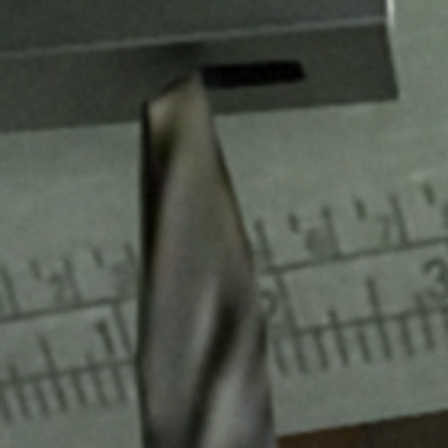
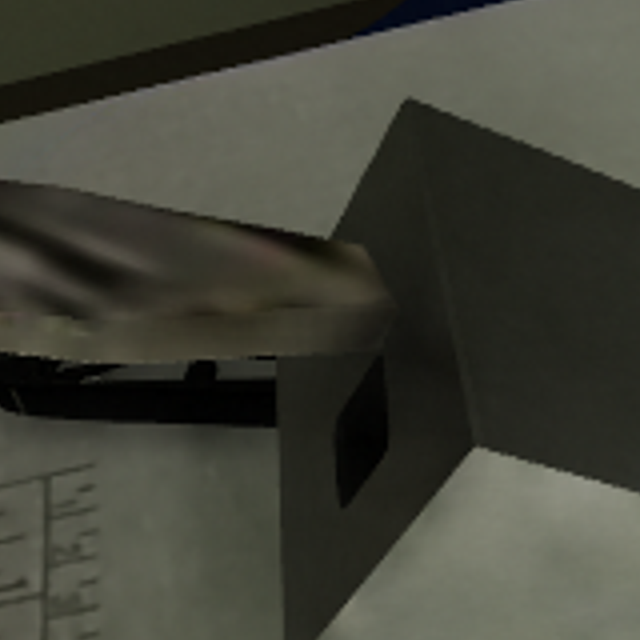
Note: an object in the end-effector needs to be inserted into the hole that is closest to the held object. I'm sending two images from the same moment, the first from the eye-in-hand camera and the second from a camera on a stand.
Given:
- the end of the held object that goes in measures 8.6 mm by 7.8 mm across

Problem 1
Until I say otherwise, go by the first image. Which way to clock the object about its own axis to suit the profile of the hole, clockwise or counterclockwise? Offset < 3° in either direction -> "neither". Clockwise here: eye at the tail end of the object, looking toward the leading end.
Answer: Counterclockwise

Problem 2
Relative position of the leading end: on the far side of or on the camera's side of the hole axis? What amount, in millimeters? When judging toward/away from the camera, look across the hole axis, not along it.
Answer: Camera's side, 7 mm

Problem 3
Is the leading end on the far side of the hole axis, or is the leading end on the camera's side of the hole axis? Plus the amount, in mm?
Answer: Camera's side, 7 mm

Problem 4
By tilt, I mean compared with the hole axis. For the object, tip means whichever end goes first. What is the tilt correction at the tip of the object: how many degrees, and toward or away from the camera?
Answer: 14° away from the camera

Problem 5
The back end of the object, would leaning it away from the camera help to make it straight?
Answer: No
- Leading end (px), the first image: (183, 69)
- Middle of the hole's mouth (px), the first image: (248, 74)
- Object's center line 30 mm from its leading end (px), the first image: (198, 402)
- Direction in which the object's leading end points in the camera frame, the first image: [-0.04, -1.00, 0.08]
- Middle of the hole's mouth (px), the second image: (360, 432)
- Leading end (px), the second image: (390, 317)
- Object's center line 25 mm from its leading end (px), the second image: (74, 272)
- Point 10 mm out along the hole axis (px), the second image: (247, 400)
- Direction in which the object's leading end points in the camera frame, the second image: [0.99, 0.13, 0.08]
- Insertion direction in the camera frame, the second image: [0.93, 0.24, 0.28]
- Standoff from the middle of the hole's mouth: 1 mm
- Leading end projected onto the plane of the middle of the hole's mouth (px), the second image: (401, 321)
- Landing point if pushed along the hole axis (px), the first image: (183, 58)
